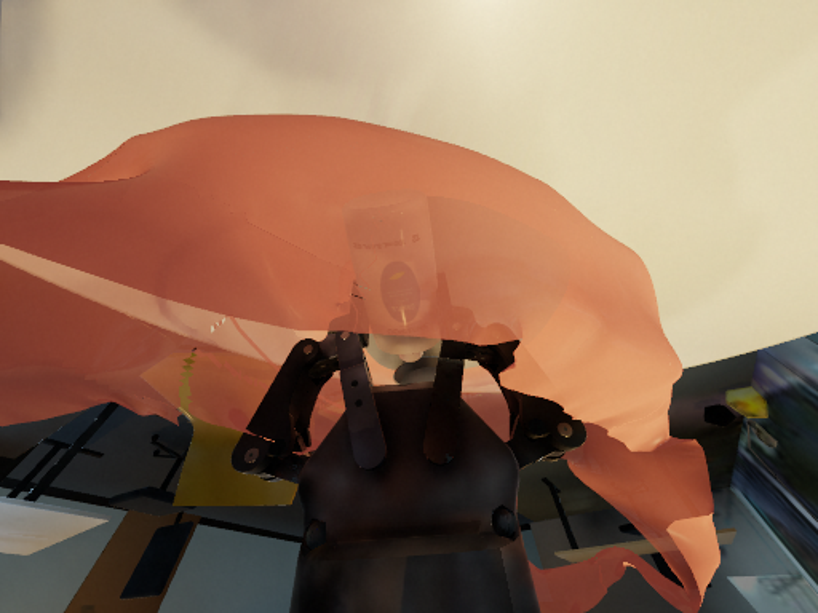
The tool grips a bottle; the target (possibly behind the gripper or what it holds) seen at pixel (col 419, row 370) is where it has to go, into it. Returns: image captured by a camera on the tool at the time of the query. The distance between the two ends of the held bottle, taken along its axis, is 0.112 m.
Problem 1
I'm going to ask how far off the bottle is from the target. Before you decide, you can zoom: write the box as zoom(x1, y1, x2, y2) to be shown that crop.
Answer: zoom(330, 260, 490, 420)
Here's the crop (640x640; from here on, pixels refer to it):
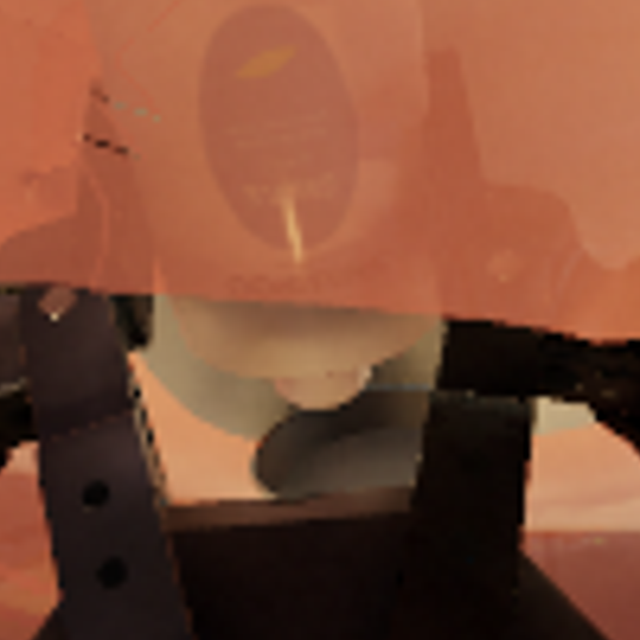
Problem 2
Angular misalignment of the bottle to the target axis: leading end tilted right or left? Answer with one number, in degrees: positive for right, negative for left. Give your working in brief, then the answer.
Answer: Leading end at (321, 369)
10 mm back along its center line: (314, 332)
If it were straight, that would be at (305, 334)
The difference has a component of 8.3 px right
At about 5.63 px/mm, that's 8.3 / 5.63 = 1.5 mm
Its tail end leans asin(1.5 / 10) = 9° that way, so its leading end points left
=> -9
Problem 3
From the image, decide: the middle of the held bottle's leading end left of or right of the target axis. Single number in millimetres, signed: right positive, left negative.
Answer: -0.8
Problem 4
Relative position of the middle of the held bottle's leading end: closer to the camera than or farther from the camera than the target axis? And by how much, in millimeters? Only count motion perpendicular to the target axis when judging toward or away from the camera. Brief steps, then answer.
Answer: Leading end at (321, 369), target at (357, 443)
Gap along the axis ≈ 26.2 mm
Pushed straight in, it lands at (356, 452)
Its miss has a component of 7.6 px closer to the camera
Scale that way ≈ 4.05 px/mm
Offset = 7.6 / 4.05 = 1.9 mm
=> 1.9 mm closer
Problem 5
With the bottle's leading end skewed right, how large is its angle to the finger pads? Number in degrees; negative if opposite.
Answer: +2
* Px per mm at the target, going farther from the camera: 4.0
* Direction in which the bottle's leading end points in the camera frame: [0.13, 0.77, 0.63]
